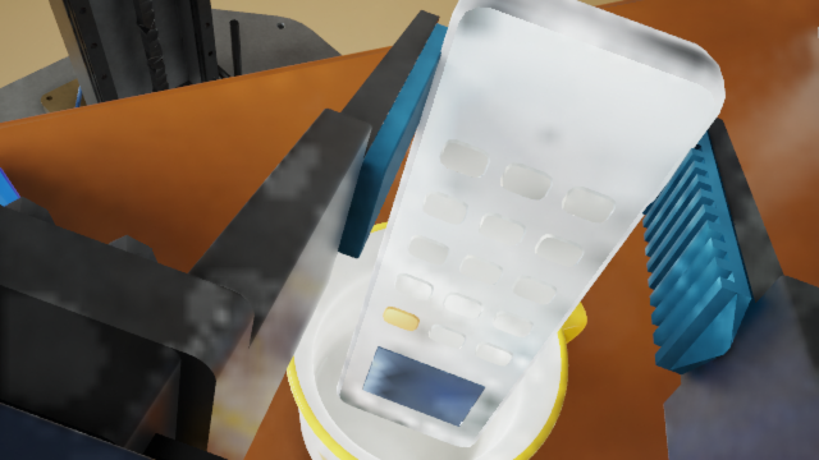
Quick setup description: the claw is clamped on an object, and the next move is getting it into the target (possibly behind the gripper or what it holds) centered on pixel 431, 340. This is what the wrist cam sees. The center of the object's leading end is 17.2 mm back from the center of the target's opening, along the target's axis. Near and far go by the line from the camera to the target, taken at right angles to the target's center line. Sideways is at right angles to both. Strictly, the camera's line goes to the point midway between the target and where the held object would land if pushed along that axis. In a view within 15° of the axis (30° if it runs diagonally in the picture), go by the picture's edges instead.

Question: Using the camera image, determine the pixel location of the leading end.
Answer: (406, 410)
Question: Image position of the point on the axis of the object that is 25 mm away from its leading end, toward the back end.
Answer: (425, 371)
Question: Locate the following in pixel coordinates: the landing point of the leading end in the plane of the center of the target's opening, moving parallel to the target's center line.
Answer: (397, 425)
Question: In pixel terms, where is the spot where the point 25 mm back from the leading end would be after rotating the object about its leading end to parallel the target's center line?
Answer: (420, 385)
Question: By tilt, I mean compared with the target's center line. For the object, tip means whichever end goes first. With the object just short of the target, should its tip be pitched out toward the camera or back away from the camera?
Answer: Back away from the camera
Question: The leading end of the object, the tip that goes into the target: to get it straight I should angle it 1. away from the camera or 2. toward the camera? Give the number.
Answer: 1
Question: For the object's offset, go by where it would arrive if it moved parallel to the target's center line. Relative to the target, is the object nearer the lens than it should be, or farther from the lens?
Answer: Nearer
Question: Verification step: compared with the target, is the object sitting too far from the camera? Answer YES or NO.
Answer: NO
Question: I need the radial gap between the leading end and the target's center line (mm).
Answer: 33
